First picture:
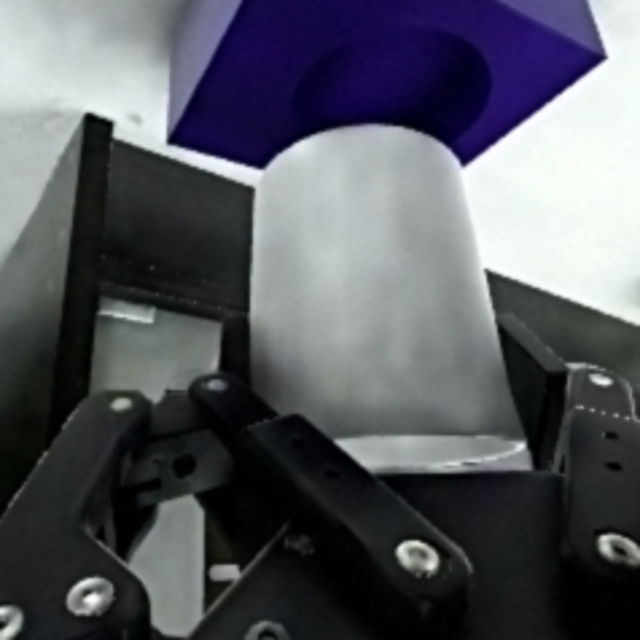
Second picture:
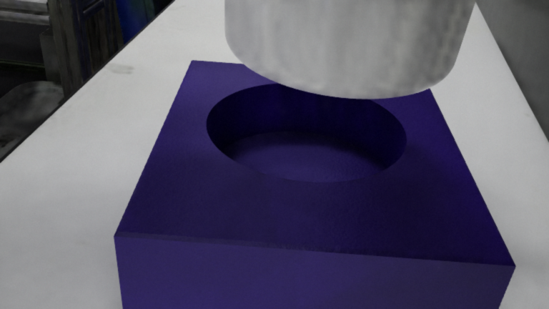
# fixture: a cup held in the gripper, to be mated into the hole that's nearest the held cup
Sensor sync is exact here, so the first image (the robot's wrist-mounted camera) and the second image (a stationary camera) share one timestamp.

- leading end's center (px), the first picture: (356, 184)
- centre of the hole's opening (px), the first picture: (387, 108)
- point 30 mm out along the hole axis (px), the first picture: (398, 184)
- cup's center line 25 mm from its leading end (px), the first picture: (362, 256)
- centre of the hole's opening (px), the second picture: (306, 124)
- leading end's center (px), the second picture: (336, 54)
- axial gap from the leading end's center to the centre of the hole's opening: 30 mm
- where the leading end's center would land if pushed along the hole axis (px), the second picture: (324, 145)
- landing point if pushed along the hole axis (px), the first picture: (347, 108)
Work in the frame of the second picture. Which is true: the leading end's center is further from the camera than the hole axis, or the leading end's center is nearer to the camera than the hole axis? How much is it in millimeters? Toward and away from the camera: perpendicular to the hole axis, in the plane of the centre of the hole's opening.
12 mm nearer
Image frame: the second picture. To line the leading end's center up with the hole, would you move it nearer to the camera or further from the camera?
further
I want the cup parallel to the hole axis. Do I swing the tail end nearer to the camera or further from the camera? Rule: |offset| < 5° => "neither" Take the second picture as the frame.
neither
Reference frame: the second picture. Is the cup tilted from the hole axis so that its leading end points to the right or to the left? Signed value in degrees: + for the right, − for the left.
-1
